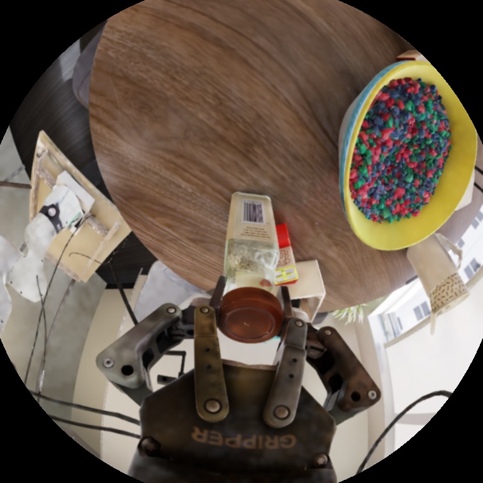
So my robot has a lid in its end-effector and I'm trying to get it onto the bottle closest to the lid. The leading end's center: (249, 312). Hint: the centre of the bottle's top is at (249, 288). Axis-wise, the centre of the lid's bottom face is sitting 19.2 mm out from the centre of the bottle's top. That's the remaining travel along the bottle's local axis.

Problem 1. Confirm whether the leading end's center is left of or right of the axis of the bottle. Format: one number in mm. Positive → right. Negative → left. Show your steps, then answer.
Leading end at (249, 312), bottle at (249, 288)
Gap along the axis ≈ 19.2 mm
Pushed straight on, it lands at (250, 288)
Its miss has a component of 0.3 px right
Scale that way ≈ 1.32 px/mm
Offset = 0.3 / 1.32 = 0.2 mm
Final answer: 0.2

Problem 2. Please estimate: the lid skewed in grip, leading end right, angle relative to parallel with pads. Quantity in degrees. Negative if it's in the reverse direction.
0

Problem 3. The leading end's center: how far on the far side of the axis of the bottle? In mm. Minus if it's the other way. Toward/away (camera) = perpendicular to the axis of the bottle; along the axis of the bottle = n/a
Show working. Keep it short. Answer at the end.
Leading end at (249, 312), bottle at (249, 288)
Gap along the axis ≈ 19.2 mm
Pushed straight on, it lands at (250, 288)
Its miss has a component of 0.3 px away from the camera
Scale that way ≈ 0.64 px/mm
Offset = 0.3 / 0.64 = 0.5 mm
Final answer: 0.5

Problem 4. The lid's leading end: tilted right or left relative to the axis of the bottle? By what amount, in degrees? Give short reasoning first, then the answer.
Leading end at (249, 312)
10 mm back along its center line: (249, 322)
If it were straight, that would be at (249, 325)
The difference has a component of 0.7 px left
At about 1.5 px/mm, that's 0.7 / 1.5 = 0.5 mm
Its back end leans asin(0.5 / 10) = 3° that way, so its leading end points right
Final answer: Right, 3°

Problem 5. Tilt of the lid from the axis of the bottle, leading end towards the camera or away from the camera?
Away

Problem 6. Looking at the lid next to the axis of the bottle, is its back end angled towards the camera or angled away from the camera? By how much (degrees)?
Towards, 24°
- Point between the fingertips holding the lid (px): (252, 290)
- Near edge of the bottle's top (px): (249, 274)
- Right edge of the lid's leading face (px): (282, 312)
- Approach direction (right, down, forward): [0.03, -0.71, 0.70]
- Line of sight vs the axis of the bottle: 60°
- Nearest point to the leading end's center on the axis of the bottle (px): (249, 311)
